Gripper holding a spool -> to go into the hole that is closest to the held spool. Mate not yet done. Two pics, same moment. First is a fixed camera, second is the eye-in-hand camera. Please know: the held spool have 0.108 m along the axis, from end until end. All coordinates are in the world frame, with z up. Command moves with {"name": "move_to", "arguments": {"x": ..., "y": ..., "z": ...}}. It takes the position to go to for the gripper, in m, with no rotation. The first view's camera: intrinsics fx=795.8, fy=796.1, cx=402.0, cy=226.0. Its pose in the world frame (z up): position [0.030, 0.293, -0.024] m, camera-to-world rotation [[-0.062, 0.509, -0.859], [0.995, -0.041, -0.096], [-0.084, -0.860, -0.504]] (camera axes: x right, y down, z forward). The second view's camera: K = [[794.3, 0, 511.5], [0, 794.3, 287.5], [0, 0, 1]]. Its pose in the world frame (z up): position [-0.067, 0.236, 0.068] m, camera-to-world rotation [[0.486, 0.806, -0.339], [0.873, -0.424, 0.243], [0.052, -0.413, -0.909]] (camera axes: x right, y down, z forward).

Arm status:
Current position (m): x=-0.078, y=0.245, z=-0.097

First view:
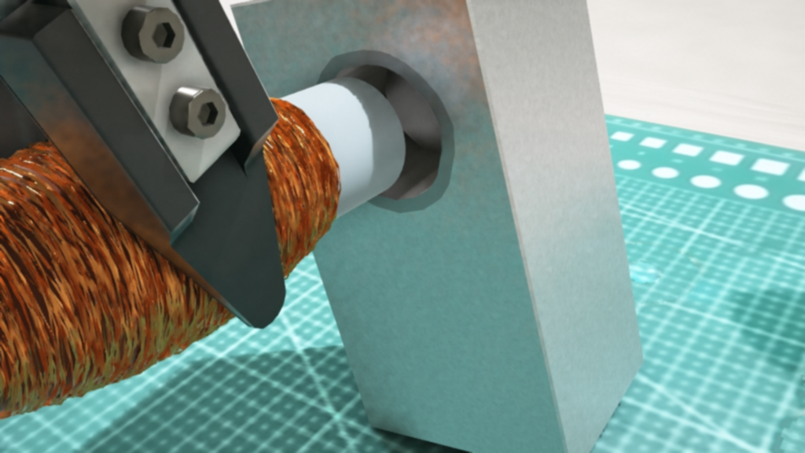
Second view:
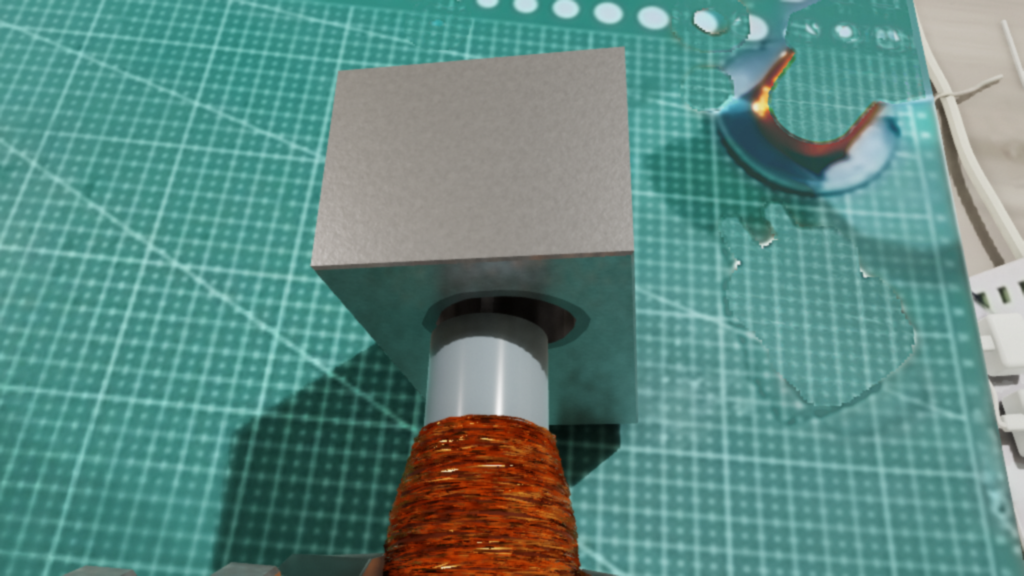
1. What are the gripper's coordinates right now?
x=-0.078, y=0.245, z=-0.097
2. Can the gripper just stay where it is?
{"name": "move_to", "arguments": {"x": -0.078, "y": 0.245, "z": -0.097}}
